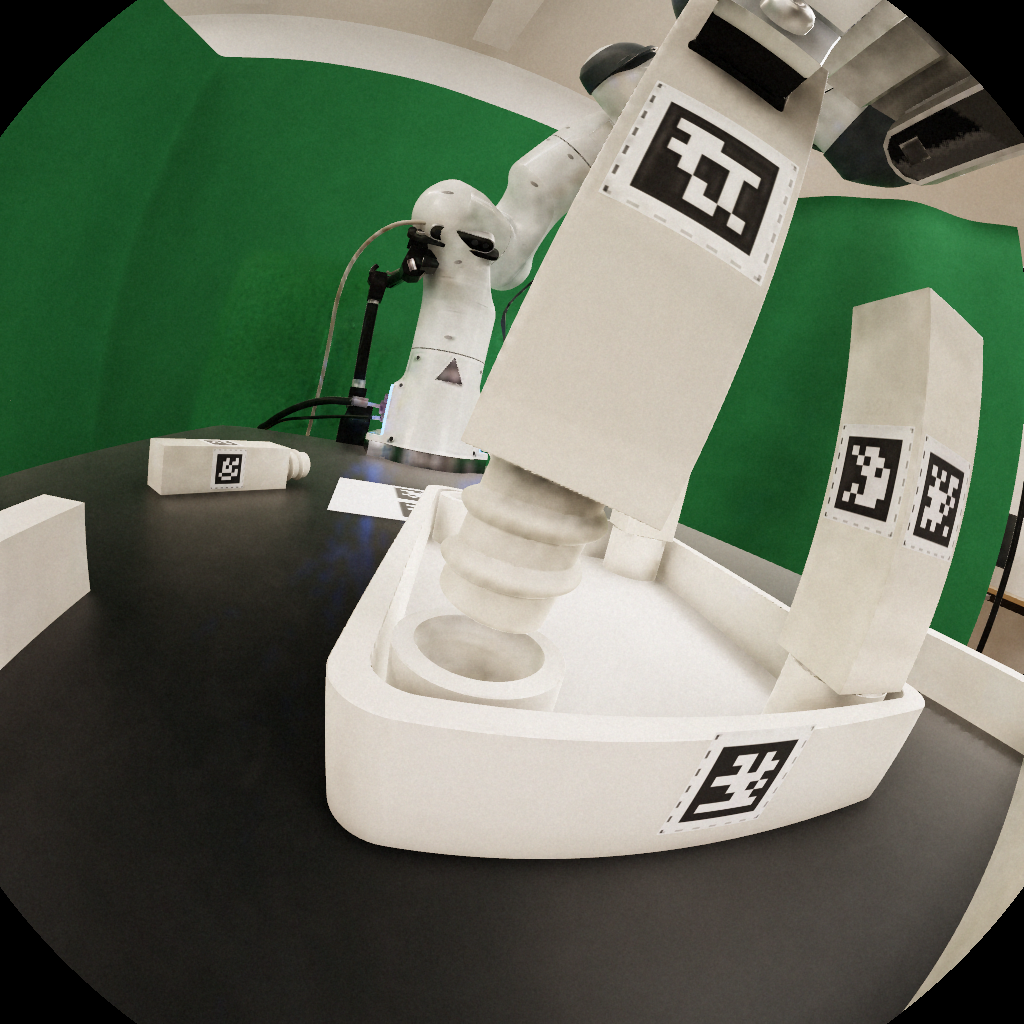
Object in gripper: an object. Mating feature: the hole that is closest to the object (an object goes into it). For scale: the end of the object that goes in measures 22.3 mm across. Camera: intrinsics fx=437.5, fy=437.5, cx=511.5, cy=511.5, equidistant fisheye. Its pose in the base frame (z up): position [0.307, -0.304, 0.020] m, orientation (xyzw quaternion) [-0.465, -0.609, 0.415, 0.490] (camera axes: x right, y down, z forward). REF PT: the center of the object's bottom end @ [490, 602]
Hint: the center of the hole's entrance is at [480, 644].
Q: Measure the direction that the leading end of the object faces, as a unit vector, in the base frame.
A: [-0.04, -0.21, -0.98]
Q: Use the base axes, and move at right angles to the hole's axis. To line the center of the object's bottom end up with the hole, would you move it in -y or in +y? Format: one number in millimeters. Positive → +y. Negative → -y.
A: -0.1
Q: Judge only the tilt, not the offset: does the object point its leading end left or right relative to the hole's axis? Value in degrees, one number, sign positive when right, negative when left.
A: -12
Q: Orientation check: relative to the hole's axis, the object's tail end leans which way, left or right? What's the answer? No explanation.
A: Right
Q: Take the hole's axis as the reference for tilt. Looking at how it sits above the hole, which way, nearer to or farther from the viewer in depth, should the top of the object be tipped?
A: Away from the viewer
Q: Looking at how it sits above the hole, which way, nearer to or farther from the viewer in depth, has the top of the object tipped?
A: Toward the viewer
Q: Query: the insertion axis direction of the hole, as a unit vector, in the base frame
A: [0.00, 0.00, -1.00]
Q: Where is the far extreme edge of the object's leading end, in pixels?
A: [495, 581]
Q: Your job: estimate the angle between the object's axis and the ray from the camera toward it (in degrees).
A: 65 degrees
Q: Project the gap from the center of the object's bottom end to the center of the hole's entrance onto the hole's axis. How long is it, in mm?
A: 8.9 mm
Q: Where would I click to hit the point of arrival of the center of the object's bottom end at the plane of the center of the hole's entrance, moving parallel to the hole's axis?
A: [481, 645]
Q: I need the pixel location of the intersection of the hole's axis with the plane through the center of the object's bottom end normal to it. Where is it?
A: [490, 601]
